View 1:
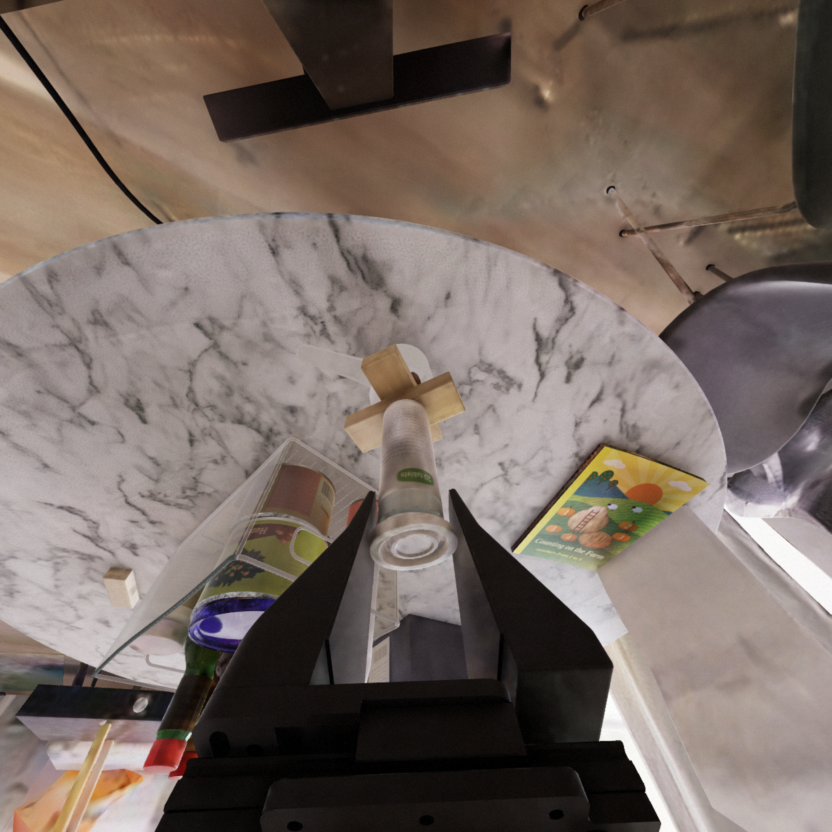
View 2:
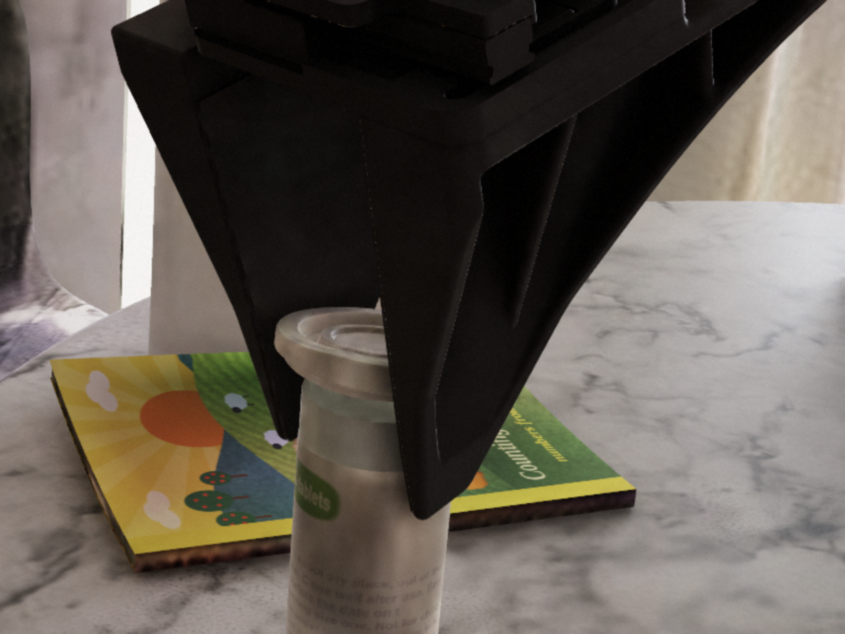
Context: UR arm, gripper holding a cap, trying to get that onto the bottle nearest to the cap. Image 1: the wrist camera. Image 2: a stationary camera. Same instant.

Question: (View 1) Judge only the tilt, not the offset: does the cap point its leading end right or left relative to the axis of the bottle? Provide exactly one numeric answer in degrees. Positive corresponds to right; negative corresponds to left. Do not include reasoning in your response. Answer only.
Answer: 2

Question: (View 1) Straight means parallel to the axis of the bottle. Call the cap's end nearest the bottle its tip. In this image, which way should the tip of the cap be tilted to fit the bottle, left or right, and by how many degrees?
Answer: Left, 2 degrees

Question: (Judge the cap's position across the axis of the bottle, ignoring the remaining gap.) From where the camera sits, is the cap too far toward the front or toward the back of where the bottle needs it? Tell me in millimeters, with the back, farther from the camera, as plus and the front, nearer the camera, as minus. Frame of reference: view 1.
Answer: -2 mm

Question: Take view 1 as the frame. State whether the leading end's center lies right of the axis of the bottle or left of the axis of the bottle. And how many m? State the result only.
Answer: Right, 0.001 m

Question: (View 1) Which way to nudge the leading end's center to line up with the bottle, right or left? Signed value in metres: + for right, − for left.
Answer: -0.001

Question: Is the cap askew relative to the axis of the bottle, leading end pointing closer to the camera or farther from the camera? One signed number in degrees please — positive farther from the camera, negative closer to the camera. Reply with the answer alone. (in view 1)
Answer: -3

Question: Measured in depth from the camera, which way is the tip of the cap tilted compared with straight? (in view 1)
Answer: Toward the camera
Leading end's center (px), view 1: [413, 533]
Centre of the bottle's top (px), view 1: [411, 528]
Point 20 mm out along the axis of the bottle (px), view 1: [413, 575]
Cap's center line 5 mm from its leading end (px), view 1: [413, 545]
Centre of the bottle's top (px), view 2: [381, 390]
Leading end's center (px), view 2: [372, 369]
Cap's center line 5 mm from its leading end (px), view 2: [376, 343]
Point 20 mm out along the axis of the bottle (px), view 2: [390, 282]
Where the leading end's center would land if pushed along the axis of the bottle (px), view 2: [370, 391]
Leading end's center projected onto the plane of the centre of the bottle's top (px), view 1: [412, 524]
